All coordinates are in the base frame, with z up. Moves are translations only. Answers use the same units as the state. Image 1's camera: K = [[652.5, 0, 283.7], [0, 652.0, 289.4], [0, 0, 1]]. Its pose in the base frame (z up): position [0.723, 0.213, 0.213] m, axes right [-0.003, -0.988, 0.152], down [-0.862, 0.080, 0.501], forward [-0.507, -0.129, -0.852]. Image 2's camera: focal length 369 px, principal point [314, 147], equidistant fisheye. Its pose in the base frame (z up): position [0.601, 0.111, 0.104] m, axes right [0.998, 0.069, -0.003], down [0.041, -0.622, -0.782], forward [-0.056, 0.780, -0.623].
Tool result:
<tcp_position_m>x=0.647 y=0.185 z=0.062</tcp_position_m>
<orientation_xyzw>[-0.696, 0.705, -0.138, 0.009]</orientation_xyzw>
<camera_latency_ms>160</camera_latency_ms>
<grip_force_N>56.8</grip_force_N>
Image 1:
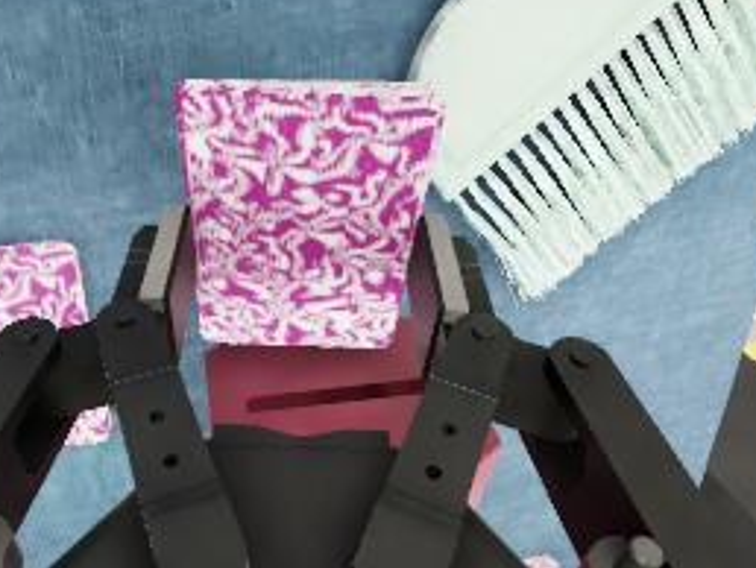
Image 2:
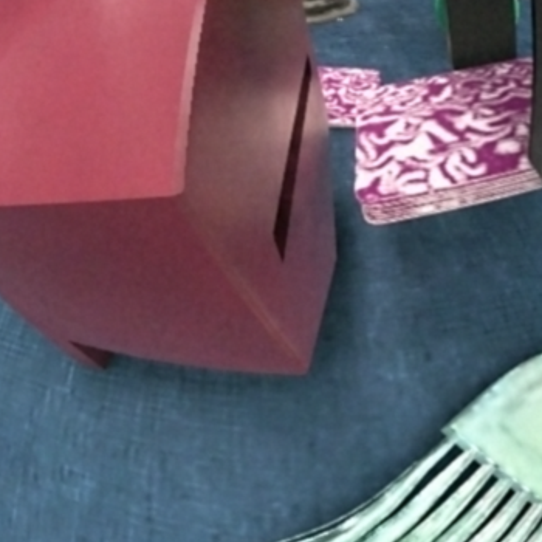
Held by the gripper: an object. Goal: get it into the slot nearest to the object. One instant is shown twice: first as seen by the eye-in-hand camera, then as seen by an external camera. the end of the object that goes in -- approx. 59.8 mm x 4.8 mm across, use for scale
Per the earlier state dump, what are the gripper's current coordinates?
x=0.647 y=0.185 z=0.062
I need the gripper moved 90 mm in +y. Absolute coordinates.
x=0.647 y=0.275 z=0.062
